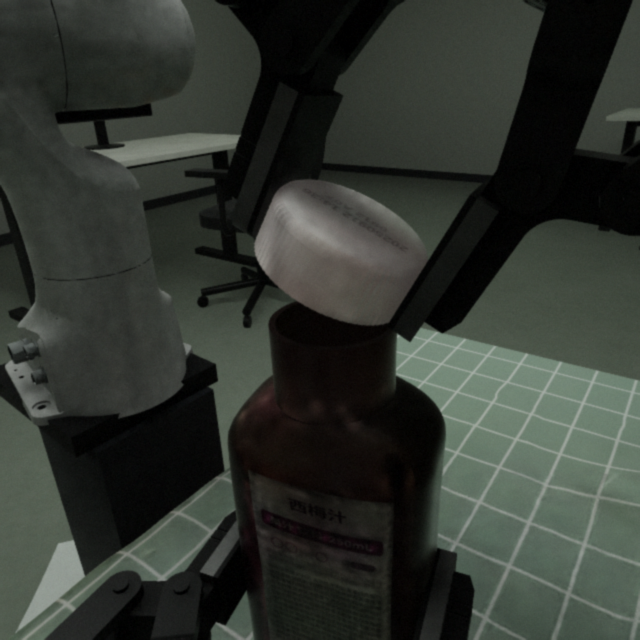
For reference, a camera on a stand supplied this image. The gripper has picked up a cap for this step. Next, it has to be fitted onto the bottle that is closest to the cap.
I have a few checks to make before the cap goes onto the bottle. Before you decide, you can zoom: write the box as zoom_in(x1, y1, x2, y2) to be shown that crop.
zoom_in(220, 210, 450, 440)
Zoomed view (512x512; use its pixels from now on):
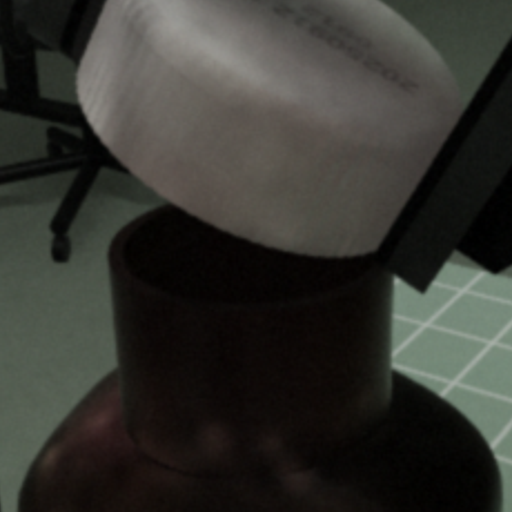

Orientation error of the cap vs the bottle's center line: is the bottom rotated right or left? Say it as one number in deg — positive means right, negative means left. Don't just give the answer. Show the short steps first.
Bottom at (245, 140)
10 mm back along its center line: (282, 68)
If it were straight, that would be at (243, 55)
The difference has a component of 38.2 px right
At about 8.96 px/mm, that's 38.2 / 8.96 = 4.3 mm
Its rear end leans asin(4.3 / 10) = 25° that way, so its bottom points left
So: -25

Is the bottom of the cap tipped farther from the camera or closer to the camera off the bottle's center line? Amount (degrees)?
farther, 10°

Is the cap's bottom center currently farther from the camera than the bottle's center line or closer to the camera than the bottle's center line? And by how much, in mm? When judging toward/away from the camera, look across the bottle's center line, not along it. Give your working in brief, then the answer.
Bottom at (245, 140), bottle at (251, 243)
Gap along the axis ≈ 13.3 mm
Pushed straight on, it lands at (248, 244)
Its miss has a component of 0.8 px closer to the camera
Scale that way ≈ 3.46 px/mm
Offset = 0.8 / 3.46 = 0.2 mm
So: closer, 0.2 mm

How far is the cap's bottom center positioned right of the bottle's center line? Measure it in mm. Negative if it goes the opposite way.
-0.3

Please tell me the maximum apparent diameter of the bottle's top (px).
285 px

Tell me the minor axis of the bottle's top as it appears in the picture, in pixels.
120 px

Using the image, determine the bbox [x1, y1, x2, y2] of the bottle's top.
[108, 190, 392, 311]

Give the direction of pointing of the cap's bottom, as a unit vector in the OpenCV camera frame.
[-0.39, 0.75, 0.53]

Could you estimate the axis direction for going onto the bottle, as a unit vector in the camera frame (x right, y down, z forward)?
[0.04, 0.91, 0.42]

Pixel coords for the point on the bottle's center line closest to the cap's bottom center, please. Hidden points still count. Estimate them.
(248, 139)
